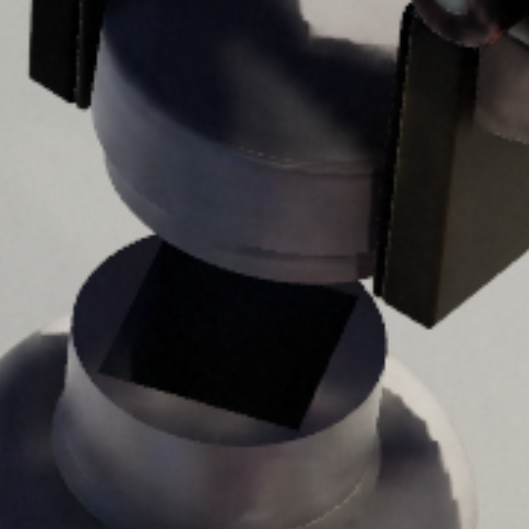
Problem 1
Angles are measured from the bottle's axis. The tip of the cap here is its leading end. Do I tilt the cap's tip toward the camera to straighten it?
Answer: No.
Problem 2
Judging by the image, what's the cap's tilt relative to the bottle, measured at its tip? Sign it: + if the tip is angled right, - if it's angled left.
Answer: -2°
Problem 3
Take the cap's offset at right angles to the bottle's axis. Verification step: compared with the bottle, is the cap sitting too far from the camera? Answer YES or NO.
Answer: YES
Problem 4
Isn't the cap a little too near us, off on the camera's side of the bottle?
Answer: No
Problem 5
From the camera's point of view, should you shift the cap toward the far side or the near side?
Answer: The near side
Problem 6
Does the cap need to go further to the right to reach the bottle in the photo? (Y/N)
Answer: N
